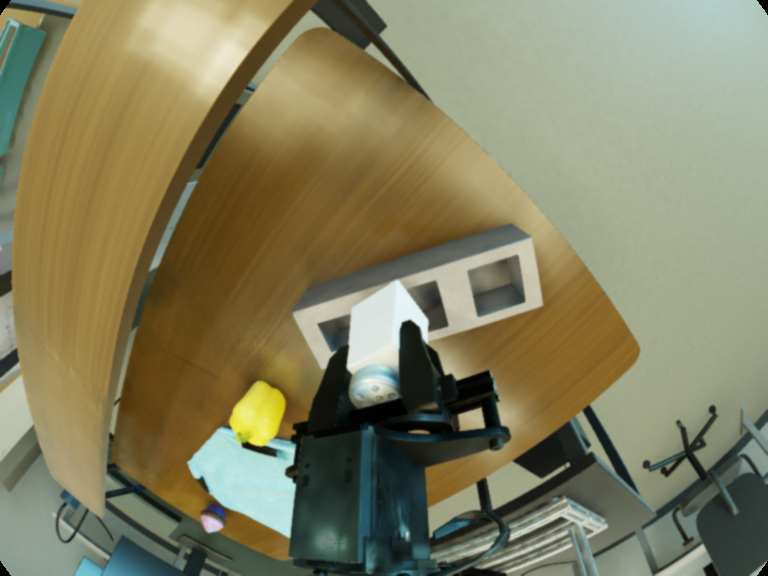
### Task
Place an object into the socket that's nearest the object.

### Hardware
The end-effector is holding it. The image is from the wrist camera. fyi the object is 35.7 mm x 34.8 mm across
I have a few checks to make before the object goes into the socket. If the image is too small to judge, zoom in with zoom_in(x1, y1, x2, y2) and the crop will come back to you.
zoom_in(300, 210, 510, 420)
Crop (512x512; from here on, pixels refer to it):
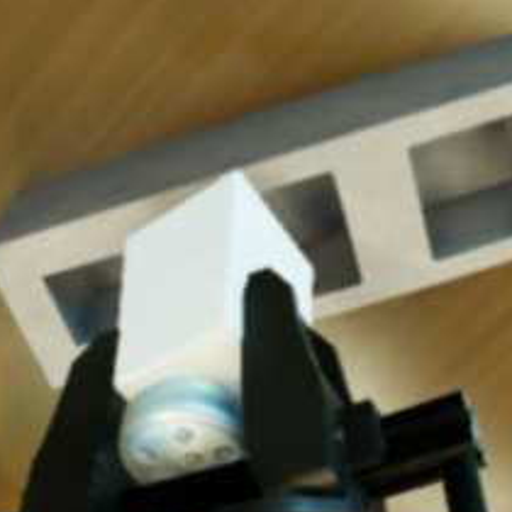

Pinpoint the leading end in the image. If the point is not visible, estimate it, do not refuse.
(220, 253)

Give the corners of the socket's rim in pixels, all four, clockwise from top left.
(201, 210), (331, 170), (366, 282), (243, 318)

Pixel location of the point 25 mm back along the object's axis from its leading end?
(216, 314)

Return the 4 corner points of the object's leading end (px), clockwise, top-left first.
(121, 240), (237, 166), (317, 266), (204, 330)

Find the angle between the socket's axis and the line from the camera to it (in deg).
27

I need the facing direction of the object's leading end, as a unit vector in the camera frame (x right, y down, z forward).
[0.05, -0.47, 0.88]

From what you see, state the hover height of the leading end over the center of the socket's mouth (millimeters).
15.2

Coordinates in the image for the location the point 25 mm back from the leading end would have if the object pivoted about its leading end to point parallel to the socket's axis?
(216, 305)

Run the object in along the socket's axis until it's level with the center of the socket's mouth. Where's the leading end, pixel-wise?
(221, 227)

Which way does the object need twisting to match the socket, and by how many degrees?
Clockwise, 17°

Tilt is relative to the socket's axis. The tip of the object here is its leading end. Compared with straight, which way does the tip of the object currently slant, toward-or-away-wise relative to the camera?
Toward the camera

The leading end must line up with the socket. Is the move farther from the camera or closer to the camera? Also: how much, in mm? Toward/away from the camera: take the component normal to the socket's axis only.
6.4 mm farther

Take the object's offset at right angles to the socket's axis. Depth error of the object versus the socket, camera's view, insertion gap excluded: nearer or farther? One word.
nearer

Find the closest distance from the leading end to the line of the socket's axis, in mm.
18.4
